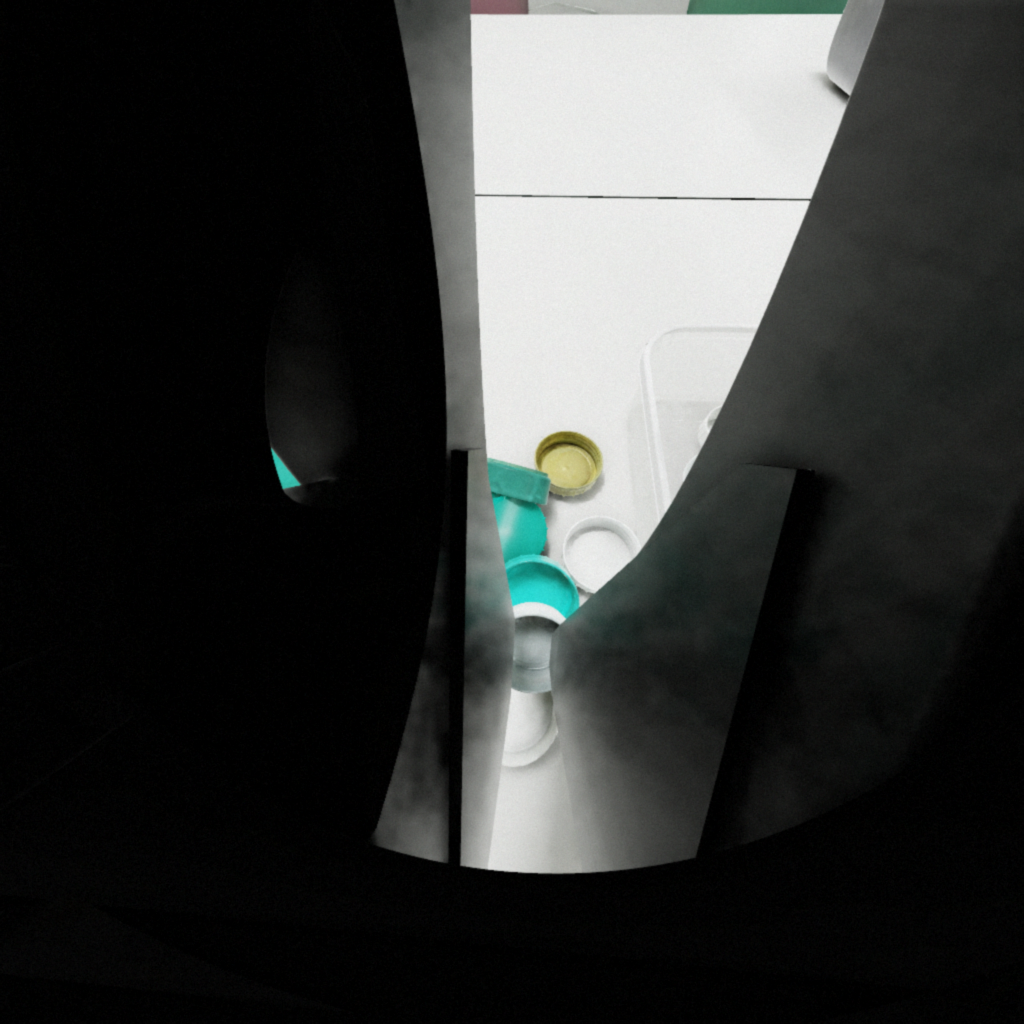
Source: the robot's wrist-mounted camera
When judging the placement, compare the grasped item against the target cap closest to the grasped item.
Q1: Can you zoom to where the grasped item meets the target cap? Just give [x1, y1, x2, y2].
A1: [430, 470, 660, 700]
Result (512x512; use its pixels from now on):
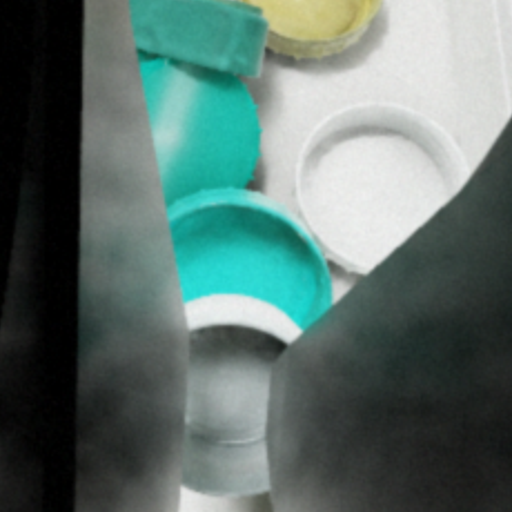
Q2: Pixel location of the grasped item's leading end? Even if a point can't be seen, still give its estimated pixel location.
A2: [228, 368]
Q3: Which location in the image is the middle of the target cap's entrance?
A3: [227, 301]
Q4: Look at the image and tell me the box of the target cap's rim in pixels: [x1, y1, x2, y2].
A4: [129, 206, 327, 391]
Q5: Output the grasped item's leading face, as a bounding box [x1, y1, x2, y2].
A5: [143, 289, 315, 444]
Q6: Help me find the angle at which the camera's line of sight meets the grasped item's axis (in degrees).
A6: 33
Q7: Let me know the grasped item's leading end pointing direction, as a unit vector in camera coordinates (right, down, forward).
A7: [0.07, -0.21, 0.98]
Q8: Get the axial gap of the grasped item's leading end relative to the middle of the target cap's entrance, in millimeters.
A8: 30
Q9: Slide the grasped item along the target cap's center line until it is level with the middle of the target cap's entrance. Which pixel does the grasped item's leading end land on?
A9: [228, 277]
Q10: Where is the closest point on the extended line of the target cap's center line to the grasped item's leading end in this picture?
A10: [227, 397]
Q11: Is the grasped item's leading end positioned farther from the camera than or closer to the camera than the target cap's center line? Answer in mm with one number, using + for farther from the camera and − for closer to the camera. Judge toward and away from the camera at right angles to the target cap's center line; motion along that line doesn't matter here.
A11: -5
